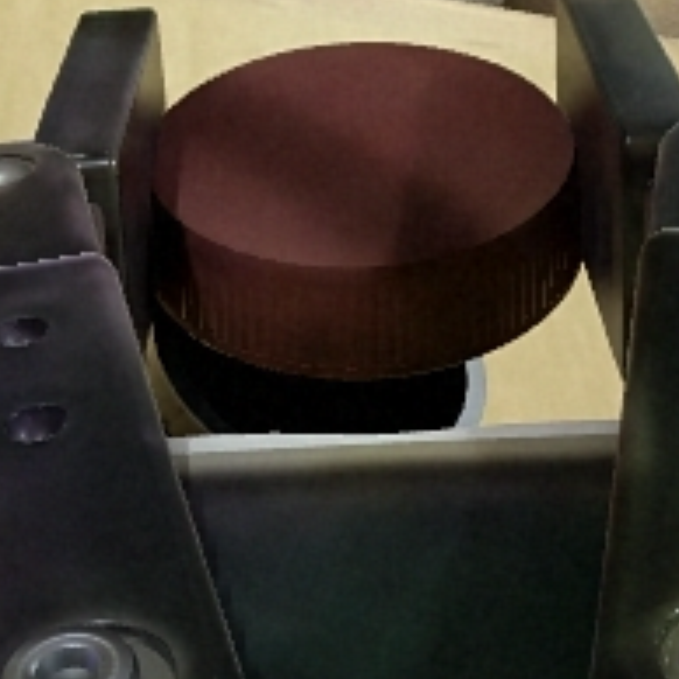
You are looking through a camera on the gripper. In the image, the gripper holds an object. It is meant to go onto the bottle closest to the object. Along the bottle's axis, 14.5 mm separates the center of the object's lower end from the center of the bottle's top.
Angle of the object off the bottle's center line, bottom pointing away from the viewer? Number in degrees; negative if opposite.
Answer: -4

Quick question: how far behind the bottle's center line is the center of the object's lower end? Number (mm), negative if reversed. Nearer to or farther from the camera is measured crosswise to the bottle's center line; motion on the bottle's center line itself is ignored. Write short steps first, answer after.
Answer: Bottom at [363, 237], bottle at [322, 338]
Gap along the axis ≈ 14.5 mm
Pushed straight on, it lands at [319, 338]
Its miss has a component of 1.4 px toward the viewer
Scale that way ≈ 7.34 px/mm
Offset = 1.4 / 7.34 = 0.2 mm
Final answer: -0.2

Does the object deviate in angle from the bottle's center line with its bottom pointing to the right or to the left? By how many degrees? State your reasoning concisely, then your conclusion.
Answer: Bottom at [363, 237]
10 mm back along its center line: [358, 146]
If it were straight, that would be at [395, 161]
The difference has a component of 40.2 px to the left
At about 10.85 px/mm, that's 40.2 / 10.85 = 3.7 mm
Its rear end leans asin(3.7 / 10) = 22° that way, so its bottom points to the right
Final answer: Right, 22°

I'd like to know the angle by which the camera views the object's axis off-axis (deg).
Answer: 56°
